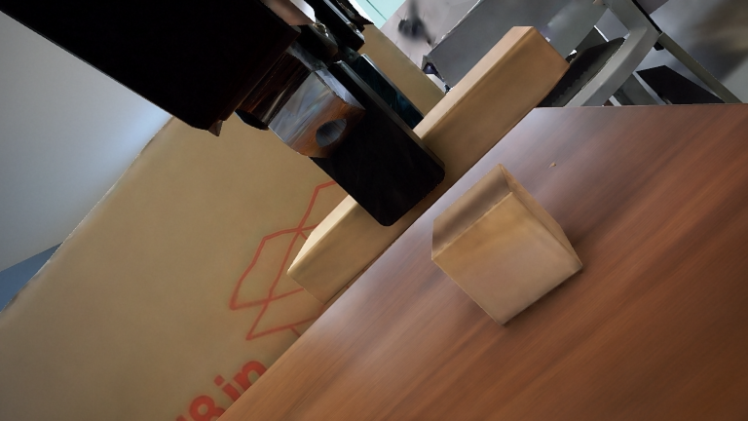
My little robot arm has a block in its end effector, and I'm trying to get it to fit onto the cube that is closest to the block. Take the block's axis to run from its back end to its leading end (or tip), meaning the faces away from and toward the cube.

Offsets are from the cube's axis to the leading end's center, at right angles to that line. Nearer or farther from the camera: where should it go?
farther
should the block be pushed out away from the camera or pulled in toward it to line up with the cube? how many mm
pushed out away from the camera, 1.6 mm
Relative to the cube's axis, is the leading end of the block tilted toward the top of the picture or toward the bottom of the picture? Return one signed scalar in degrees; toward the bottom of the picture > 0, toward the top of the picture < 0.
-1
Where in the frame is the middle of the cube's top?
x=466, y=207
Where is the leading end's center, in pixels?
x=435, y=186
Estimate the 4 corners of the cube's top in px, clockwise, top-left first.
x=431, y=220, x=500, y=160, x=512, y=191, x=429, y=260
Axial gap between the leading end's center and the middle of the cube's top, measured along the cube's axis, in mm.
11.4 mm
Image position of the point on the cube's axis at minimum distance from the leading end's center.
x=439, y=180
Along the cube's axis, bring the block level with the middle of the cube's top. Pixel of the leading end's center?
x=462, y=213
